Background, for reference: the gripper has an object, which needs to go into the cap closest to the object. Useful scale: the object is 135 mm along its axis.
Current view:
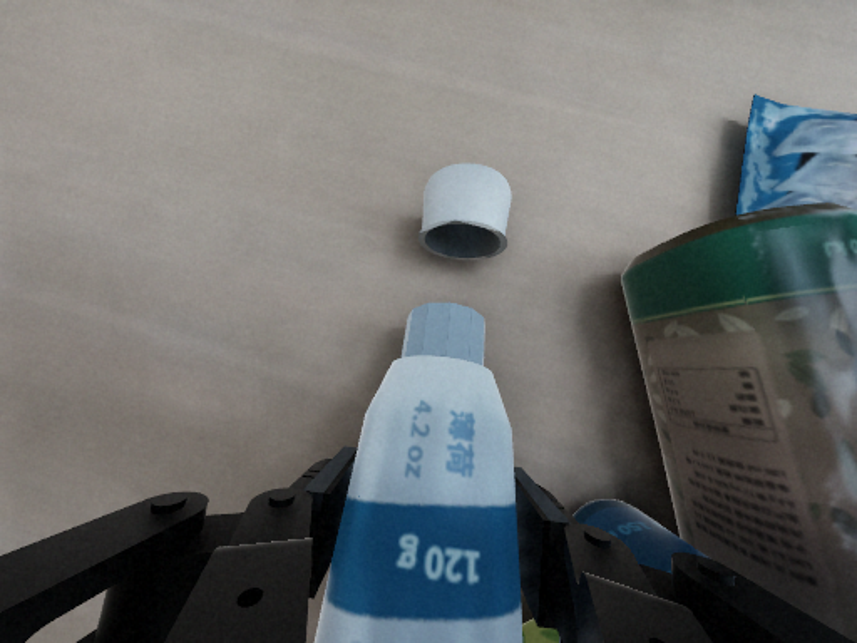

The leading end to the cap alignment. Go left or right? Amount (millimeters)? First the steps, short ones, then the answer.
Leading end at (446, 321), cap at (461, 243)
Gap along the axis ≈ 36.8 mm
Pushed straight in, it lands at (455, 240)
Its miss has a component of 6.8 px left
Scale that way ≈ 2.24 px/mm
Offset = 6.8 / 2.24 = 3.0 mm
Answer: Right, 3.0 mm

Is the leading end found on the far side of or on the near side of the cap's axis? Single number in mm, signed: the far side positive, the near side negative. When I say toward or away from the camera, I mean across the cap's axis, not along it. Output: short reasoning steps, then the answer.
Leading end at (446, 321), cap at (461, 243)
Gap along the axis ≈ 36.8 mm
Pushed straight in, it lands at (455, 240)
Its miss has a component of 2.1 px to the near side
Scale that way ≈ 1.0 px/mm
Offset = 2.1 / 1.0 = 2.1 mm
Answer: -2.1

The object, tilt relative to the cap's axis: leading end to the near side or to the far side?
Far side

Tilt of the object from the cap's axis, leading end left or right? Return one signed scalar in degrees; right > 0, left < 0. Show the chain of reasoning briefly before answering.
Leading end at (446, 321)
50 mm back along its center line: (434, 451)
If it were straight, that would be at (432, 445)
The difference has a component of 2.9 px right
At about 2.72 px/mm, that's 2.9 / 2.72 = 1.1 mm
Its rear end leans asin(1.1 / 50) = 1° that way, so its leading end points left
Answer: -1

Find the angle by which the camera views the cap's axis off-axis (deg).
65°

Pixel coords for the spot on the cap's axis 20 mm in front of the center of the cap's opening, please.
(457, 285)

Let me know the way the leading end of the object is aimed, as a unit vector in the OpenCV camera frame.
[0.11, -0.88, 0.46]
